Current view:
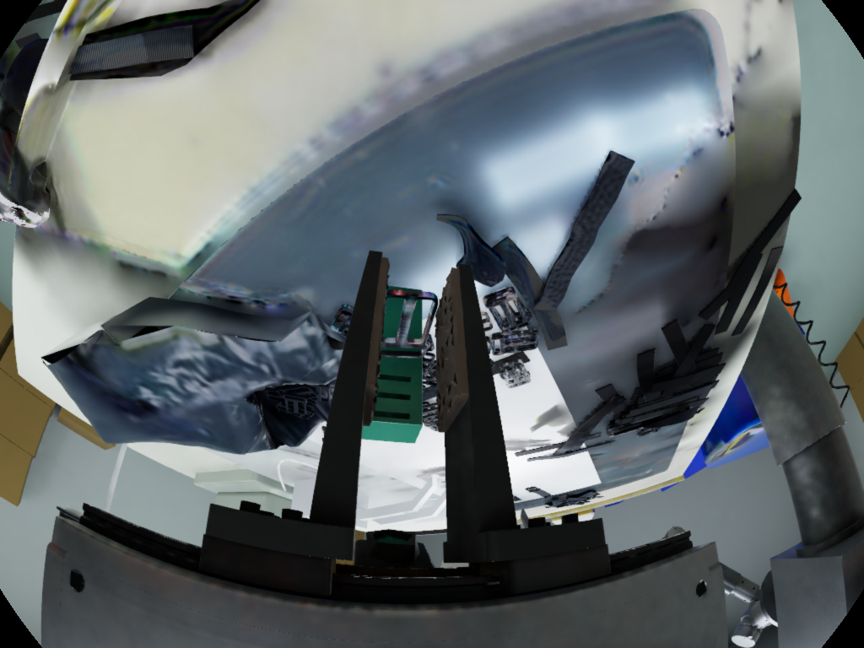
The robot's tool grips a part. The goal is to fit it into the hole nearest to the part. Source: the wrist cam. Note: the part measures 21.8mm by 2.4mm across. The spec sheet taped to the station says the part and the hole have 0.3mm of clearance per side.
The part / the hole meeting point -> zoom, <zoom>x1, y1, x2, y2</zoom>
<zoom>290, 240, 460, 410</zoom>
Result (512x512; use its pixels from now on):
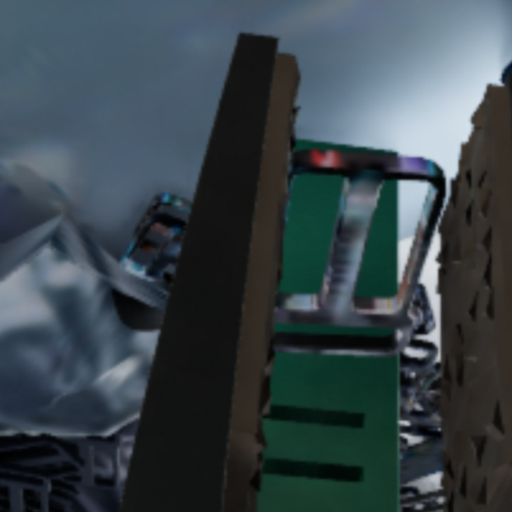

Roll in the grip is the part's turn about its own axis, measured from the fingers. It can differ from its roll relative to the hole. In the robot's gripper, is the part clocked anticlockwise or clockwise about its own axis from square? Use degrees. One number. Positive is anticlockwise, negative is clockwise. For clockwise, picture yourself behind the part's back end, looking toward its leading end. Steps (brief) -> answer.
Across its leading end, its midline runs from [247, 345] to [401, 351]
Square in the fingers, that would run from [247, 339] to [402, 356]
So it's rolled about 5° anticlockwise
=> 5

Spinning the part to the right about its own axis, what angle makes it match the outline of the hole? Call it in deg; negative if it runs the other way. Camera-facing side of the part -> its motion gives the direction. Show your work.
Across its leading end, its midline runs from [247, 345] to [401, 351]
Matched to the hole, that would run from [247, 339] to [402, 356]
So it's rolled about 5° to the right
=> -5

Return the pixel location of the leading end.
[325, 348]

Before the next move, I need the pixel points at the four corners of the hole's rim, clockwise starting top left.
[226, 453], [363, 466], [363, 482], [225, 469]

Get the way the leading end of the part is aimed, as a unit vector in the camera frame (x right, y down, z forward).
[-0.20, 0.65, 0.73]

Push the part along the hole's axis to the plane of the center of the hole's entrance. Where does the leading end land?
[300, 467]

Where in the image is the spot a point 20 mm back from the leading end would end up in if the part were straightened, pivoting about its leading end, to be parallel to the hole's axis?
[345, 253]
